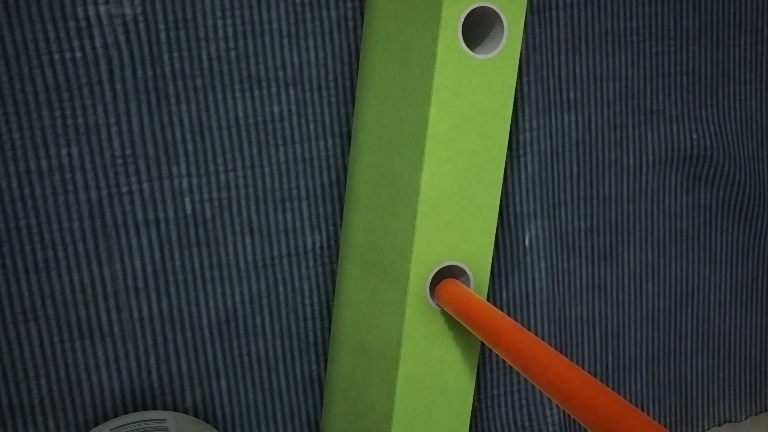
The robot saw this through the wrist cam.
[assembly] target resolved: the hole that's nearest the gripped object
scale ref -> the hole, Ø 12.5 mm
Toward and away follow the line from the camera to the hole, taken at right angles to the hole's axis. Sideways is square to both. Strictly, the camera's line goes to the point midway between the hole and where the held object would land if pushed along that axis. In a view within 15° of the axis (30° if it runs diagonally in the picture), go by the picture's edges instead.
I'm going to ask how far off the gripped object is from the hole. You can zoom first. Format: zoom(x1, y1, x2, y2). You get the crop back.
zoom(400, 220, 510, 330)
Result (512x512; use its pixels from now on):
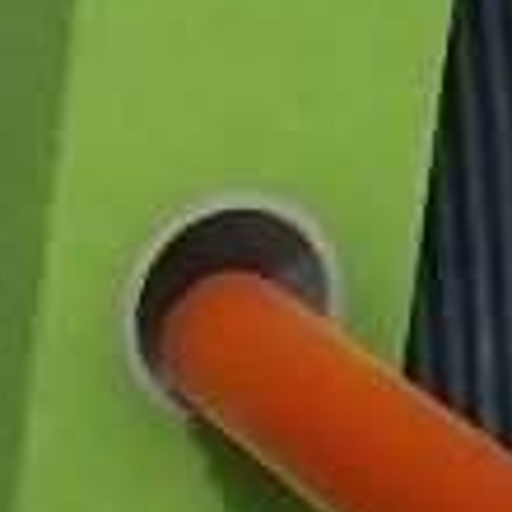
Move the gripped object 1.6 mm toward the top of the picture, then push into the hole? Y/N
No. Tilt the gripped object's back end 3° toward the top of the picture and 4° further from the camera, pivoting on its leading end. Then make that move, and push it straight in.
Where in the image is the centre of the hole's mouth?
(233, 311)
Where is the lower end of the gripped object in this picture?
(226, 338)
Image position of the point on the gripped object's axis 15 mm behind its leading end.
(323, 414)
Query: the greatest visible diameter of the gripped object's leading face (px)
143
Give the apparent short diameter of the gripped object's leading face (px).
128
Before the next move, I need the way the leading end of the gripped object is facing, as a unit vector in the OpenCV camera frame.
[-0.28, -0.19, 0.94]
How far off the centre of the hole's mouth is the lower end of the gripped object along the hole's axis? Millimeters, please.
1.1 mm
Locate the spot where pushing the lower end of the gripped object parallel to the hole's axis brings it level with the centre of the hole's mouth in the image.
(218, 333)
